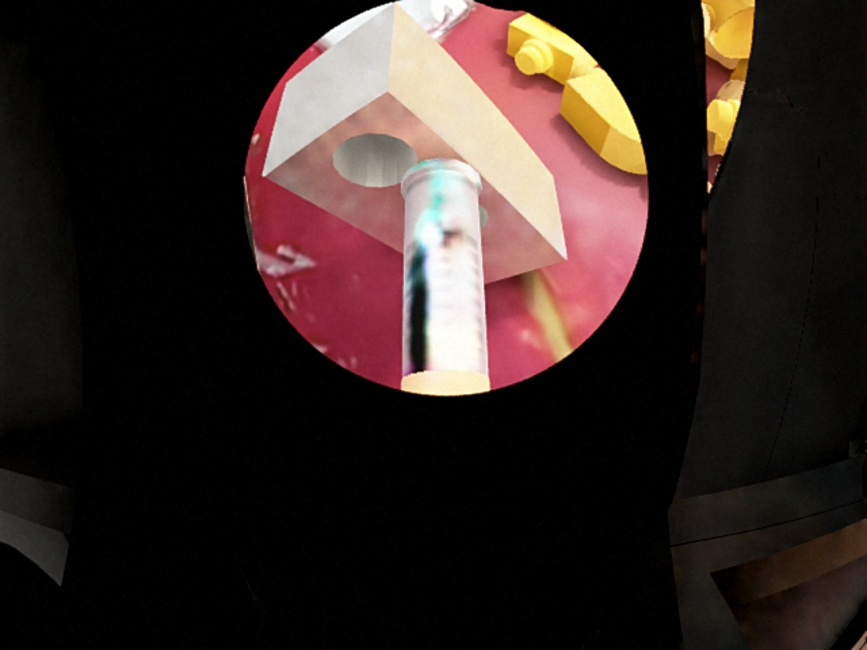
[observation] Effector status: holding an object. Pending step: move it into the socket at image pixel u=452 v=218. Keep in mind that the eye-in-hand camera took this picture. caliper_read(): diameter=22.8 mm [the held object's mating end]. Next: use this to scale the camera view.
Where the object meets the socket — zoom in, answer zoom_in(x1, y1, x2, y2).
zoom_in(210, 0, 750, 540)
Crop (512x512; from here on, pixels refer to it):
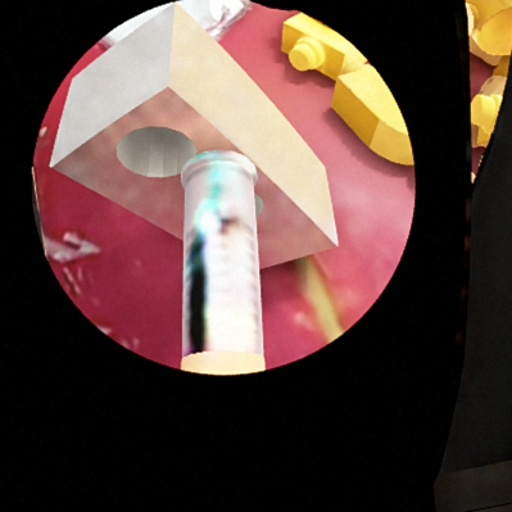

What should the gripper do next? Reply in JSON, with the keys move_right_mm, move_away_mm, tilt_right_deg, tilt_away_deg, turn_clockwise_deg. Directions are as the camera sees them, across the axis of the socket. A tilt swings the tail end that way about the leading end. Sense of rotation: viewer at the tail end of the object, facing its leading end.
{"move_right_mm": 3.3, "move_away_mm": 24.1, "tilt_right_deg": 0, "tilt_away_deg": 0, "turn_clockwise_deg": 0}
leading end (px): [218, 172]
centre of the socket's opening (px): [230, 207]
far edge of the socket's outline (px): [230, 224]
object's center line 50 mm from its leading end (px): [222, 329]
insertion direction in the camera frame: [-0.01, -0.94, 0.33]
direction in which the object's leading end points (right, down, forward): [-0.01, -0.94, 0.33]
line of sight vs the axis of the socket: 57°
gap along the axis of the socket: 0.23 cm
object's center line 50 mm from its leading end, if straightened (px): [222, 329]
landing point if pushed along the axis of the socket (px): [218, 166]
